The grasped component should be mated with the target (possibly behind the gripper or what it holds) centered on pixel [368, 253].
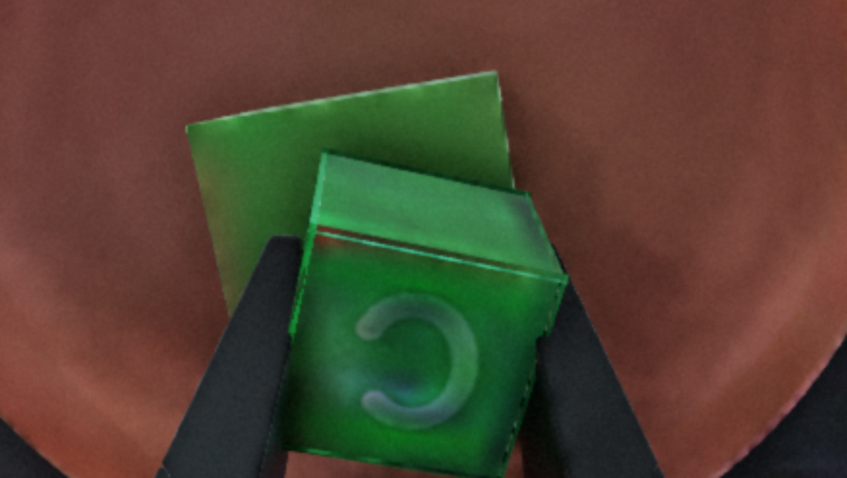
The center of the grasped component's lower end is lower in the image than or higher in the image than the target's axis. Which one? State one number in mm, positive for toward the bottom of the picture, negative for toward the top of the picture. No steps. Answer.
0.2
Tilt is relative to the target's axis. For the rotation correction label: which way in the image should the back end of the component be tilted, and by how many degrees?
Left, 6°
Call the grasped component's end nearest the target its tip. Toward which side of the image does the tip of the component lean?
Left
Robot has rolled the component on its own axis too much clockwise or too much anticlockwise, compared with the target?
clockwise
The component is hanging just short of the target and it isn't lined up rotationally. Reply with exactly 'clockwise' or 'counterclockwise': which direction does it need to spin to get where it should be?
counterclockwise
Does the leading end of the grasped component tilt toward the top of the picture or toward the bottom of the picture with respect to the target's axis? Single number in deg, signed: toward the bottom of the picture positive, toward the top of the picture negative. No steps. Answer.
-10
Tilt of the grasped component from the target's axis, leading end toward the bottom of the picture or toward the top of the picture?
Up
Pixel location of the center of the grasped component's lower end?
(405, 263)
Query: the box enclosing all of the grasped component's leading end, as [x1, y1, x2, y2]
[285, 145, 531, 368]
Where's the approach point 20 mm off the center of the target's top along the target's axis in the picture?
(350, 287)
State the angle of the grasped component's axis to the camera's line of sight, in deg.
24°
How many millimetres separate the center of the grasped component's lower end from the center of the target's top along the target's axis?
5.6 mm
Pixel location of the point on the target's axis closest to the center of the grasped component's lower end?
(363, 262)
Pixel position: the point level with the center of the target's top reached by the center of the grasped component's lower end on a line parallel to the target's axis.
(408, 255)
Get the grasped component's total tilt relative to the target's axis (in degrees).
11°
